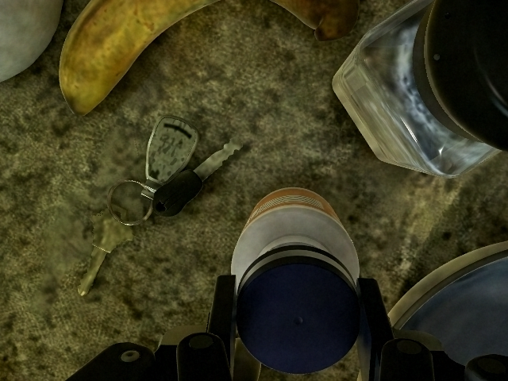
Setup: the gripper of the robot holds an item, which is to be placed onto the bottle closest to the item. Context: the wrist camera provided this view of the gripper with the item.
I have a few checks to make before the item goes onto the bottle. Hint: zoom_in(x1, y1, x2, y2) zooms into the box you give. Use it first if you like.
zoom_in(180, 170, 390, 380)
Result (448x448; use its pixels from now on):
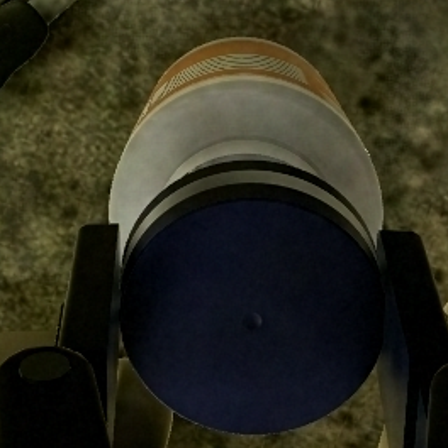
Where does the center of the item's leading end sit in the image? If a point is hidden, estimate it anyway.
[249, 277]
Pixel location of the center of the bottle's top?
[246, 248]
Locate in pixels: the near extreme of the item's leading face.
[244, 158]
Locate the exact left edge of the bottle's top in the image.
[148, 251]
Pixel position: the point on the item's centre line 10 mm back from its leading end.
[251, 309]
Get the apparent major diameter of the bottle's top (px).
196
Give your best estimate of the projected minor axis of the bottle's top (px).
185
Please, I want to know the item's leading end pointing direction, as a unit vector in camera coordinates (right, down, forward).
[0.04, -0.28, 0.96]
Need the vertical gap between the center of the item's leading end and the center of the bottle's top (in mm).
8
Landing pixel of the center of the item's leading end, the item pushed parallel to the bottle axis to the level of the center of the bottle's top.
[248, 261]
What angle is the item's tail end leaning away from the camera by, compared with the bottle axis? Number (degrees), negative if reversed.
10.1
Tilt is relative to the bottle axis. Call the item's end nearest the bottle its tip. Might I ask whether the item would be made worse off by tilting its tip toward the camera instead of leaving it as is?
Yes
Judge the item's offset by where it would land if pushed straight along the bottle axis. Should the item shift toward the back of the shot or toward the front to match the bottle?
Toward the front
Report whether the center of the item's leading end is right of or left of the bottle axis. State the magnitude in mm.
0 mm
